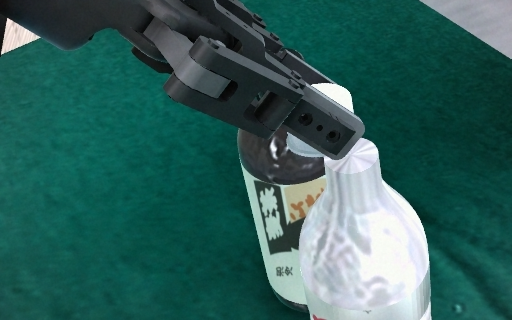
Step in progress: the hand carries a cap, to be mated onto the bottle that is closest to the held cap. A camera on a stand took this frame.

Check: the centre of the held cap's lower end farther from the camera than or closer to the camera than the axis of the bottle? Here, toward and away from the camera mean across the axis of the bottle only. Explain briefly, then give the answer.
Bottom at (322, 138), bottle at (350, 154)
Gap along the axis ≈ 8.4 mm
Pushed straight on, it lands at (324, 151)
Its miss has a component of 6.0 px farther from the camera
Scale that way ≈ 1.38 px/mm
Offset = 6.0 / 1.38 = 4.3 mm
=> Farther
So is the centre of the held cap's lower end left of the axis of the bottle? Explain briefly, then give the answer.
Bottom at (322, 138), bottle at (350, 154)
Gap along the axis ≈ 8.4 mm
Pushed straight on, it lands at (324, 151)
Its miss has a component of 25.8 px left
Scale that way ≈ 2.09 px/mm
Offset = 25.8 / 2.09 = 12.3 mm
=> Yes
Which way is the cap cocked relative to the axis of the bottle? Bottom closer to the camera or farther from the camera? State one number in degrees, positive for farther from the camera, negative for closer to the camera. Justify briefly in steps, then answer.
If it were straight, the cap would be seen about 50° from end-on
It's seen about 61° from end-on
Its top leans 61 - 50 = 11° farther from the camera, so its bottom points closer to the camera
=> -11
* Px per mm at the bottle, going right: 2.1
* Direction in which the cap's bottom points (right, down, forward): [0.16, 0.86, 0.49]
